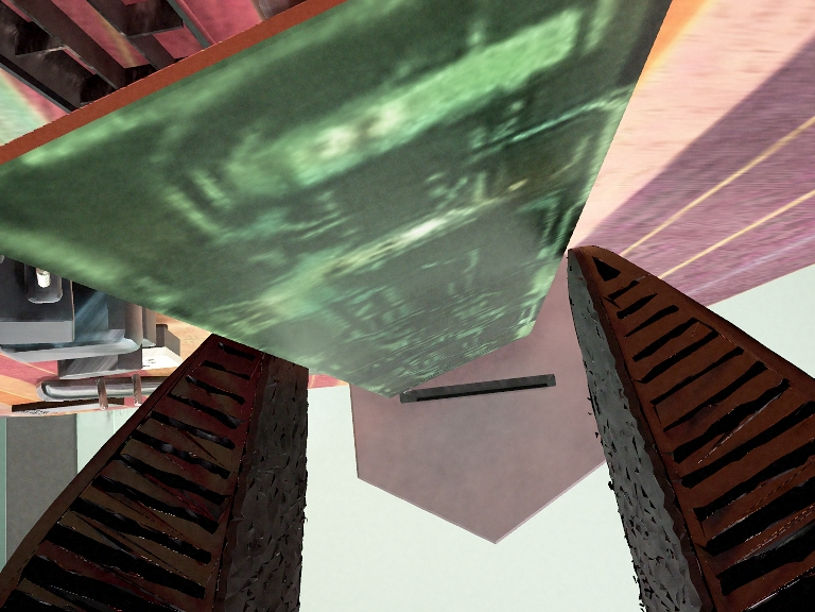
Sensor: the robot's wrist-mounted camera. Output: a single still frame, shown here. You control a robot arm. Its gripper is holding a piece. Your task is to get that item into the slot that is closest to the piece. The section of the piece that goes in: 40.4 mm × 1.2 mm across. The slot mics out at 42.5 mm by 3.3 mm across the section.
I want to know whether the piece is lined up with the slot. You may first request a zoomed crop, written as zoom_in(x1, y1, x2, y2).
zoom_in(330, 170, 640, 480)
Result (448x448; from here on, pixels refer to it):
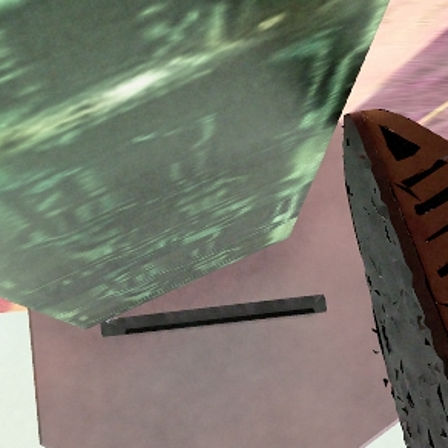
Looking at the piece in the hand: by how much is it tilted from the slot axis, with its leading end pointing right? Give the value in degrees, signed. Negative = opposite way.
-2
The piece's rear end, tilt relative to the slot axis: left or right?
Right
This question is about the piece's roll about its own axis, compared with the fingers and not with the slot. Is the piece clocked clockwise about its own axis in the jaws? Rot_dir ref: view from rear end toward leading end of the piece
No
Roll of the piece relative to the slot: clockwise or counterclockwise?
Counterclockwise
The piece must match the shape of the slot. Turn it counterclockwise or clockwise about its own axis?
Clockwise
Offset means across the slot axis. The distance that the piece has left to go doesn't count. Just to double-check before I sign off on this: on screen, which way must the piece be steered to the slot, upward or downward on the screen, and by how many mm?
Downward, 5.7 mm
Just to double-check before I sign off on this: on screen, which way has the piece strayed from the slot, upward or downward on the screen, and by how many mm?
Upward, 5.7 mm
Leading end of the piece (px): (185, 280)
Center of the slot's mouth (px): (211, 315)
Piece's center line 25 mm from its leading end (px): (179, 264)
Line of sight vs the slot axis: 4°
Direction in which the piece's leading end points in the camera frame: [0.12, 0.18, 0.98]
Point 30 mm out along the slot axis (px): (203, 304)
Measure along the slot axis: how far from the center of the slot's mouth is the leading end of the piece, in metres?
Unclear when looking along the axis: probably 0.0000 to 0.0150 m. A look from the side would help.
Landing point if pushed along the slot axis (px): (189, 285)
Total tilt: 2°
